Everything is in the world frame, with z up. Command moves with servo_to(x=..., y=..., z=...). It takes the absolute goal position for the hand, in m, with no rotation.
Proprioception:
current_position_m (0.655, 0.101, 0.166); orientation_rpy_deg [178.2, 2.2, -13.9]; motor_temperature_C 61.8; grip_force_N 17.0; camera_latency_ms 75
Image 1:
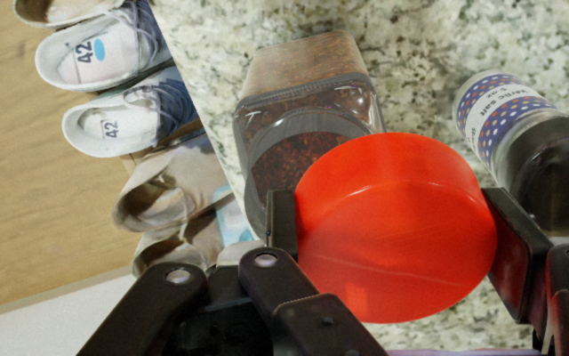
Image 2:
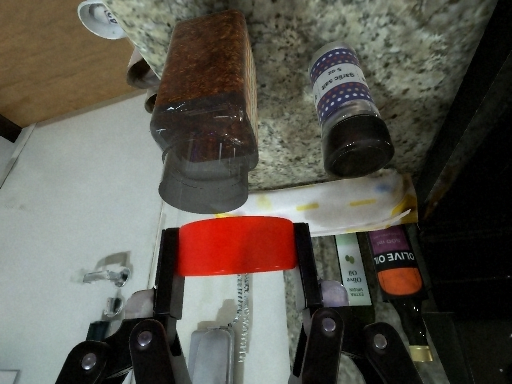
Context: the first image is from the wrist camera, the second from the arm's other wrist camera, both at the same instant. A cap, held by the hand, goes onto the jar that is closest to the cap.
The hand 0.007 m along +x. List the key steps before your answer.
Now at (0.655, 0.101, 0.166)
Move by (0.007, 0.000, 0.000)
x: 0.655 + 0.007 = 0.662
y: 0.101 + 0.000 = 0.101
z: 0.166 + 0.000 = 0.166
Answer: servo_to(x=0.662, y=0.101, z=0.166)

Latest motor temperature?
61.8 C

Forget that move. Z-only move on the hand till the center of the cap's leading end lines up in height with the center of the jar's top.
servo_to(x=0.655, y=0.101, z=0.143)
